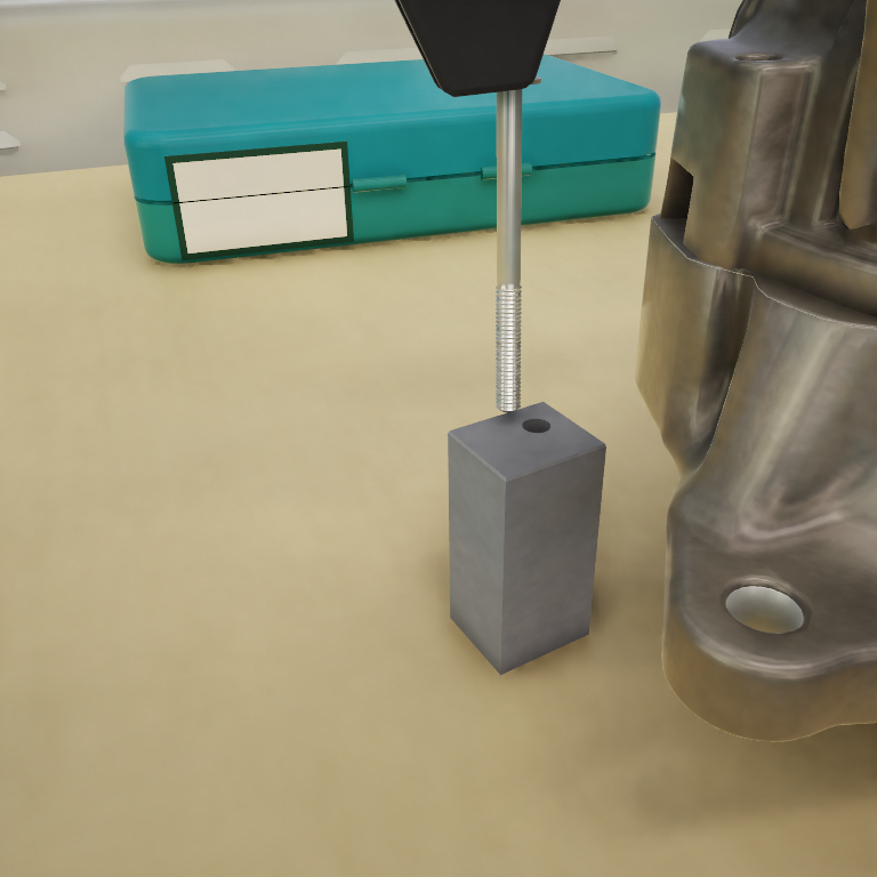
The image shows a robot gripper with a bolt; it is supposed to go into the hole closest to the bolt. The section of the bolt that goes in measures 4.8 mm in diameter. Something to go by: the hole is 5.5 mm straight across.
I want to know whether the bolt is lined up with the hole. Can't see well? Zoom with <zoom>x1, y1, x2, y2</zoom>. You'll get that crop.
<zoom>400, 270, 610, 480</zoom>
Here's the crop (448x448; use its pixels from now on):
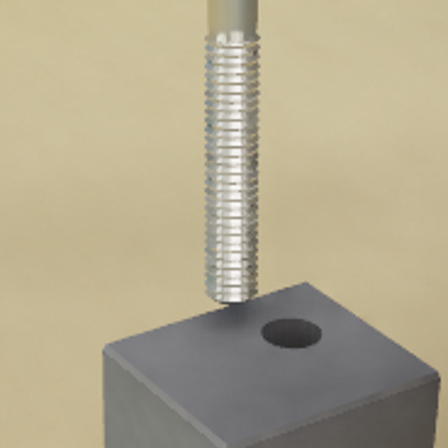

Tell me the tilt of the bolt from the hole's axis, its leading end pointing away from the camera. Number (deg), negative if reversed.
-6

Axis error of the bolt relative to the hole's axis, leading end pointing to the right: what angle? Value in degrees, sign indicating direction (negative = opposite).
1

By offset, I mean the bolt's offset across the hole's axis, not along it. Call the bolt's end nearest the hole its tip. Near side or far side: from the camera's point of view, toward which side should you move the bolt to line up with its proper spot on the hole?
Near side

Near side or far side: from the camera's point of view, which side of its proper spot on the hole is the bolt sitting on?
Far side

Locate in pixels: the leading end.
(231, 298)

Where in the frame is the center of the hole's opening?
(291, 333)

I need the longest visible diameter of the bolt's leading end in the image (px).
53 px

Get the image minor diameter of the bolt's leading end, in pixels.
21 px

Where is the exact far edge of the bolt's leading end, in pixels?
(232, 288)

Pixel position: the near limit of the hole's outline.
(291, 348)

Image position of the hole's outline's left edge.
(261, 332)

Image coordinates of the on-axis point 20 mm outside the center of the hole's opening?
(301, 128)

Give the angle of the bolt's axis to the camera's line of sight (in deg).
67 deg

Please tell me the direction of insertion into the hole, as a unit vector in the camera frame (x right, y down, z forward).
[0.02, 0.86, 0.51]

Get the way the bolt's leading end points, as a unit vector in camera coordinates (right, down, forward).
[0.03, 0.91, 0.42]

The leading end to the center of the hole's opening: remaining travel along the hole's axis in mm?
2.2 mm

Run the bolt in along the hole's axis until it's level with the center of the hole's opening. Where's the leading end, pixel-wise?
(230, 319)
